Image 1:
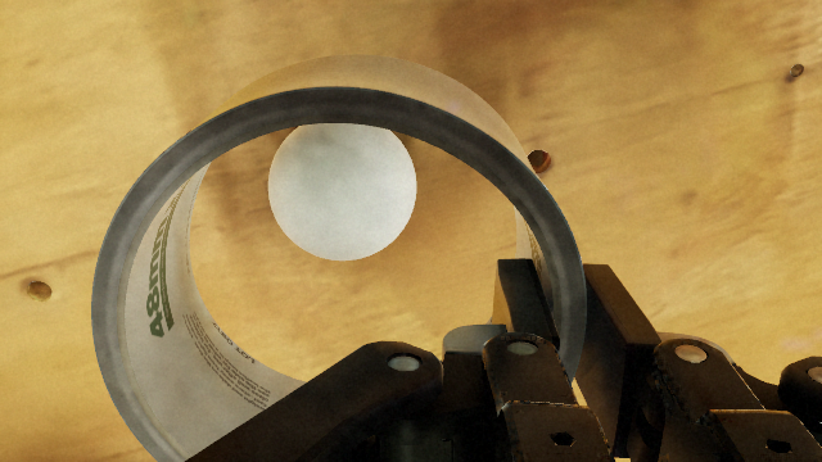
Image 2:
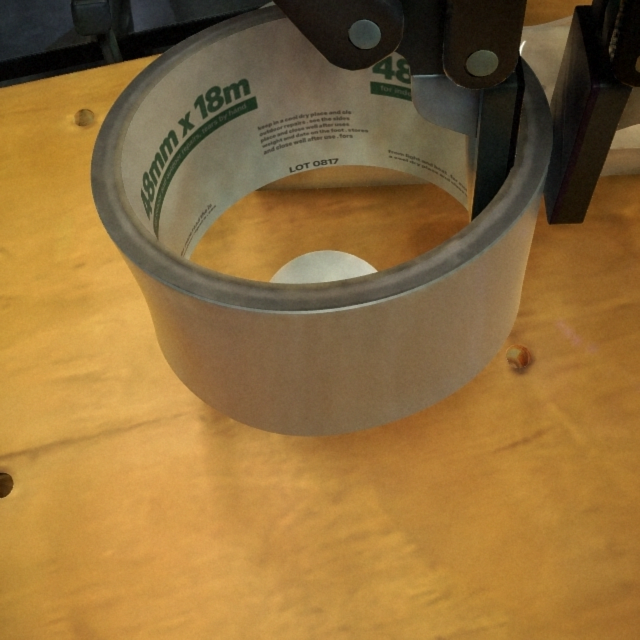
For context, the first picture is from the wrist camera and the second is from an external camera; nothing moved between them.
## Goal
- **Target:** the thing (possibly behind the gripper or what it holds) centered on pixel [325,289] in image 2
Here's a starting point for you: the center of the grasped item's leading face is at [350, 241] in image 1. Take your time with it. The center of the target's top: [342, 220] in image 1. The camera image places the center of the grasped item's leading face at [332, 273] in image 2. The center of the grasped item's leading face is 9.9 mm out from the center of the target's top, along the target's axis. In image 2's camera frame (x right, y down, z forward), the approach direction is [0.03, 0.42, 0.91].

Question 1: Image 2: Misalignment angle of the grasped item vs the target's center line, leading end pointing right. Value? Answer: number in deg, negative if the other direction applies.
3
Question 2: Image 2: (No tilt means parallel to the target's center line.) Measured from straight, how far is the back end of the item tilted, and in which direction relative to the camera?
11°, away from the camera
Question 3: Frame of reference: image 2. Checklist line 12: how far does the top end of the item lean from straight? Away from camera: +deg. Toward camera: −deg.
11°
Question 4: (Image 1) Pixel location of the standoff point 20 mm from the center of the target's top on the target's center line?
[342, 261]
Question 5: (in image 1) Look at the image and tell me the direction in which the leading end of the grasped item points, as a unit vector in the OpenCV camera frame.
[0.00, -0.31, 0.95]
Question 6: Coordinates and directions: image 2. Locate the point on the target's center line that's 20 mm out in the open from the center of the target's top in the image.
[323, 252]
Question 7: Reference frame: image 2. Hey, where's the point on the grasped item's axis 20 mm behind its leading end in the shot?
[325, 219]
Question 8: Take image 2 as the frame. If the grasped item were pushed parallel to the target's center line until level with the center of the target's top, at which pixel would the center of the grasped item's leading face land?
[333, 291]
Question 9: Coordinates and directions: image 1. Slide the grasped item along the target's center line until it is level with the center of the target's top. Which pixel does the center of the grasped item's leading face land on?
[350, 221]
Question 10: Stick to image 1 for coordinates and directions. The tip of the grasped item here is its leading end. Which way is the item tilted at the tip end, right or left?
Right
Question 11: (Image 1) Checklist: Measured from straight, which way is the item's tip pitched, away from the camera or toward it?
The tip is pitched 10° away from the camera.
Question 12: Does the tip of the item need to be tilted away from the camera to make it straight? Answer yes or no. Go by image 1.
no
